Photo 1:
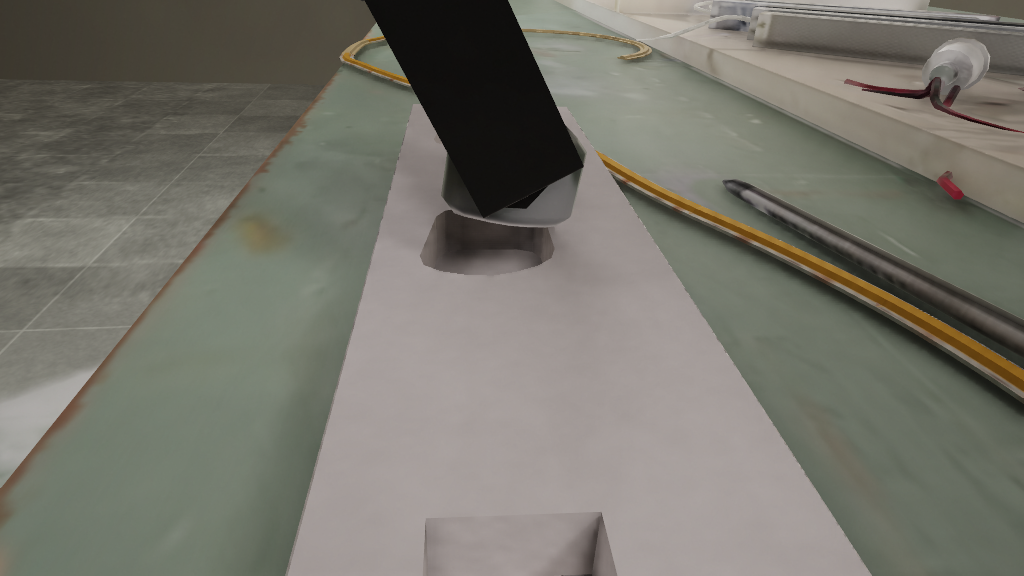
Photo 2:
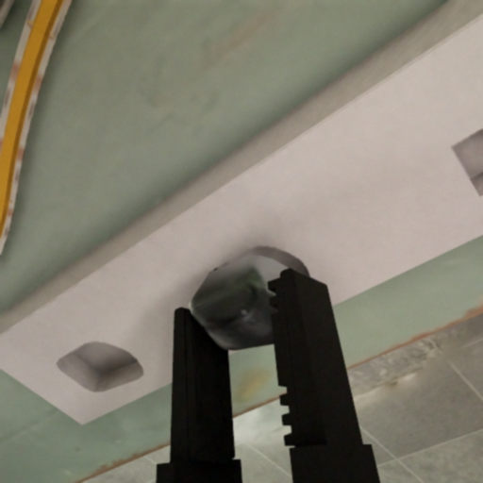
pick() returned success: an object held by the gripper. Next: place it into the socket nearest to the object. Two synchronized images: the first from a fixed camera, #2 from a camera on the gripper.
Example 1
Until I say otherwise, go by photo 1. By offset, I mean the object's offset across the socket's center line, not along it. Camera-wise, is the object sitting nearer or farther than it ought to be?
nearer
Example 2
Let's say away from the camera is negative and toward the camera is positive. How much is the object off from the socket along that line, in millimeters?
+2.1 mm
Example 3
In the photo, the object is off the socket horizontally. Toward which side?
The right side
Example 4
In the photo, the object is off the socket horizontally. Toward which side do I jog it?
The left side
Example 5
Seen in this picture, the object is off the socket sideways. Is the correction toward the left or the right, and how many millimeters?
Toward the left, 2.9 mm
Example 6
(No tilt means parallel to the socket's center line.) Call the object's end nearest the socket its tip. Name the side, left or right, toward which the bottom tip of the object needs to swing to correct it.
right
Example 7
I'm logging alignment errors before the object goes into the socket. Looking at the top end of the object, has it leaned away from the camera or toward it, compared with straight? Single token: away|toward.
away
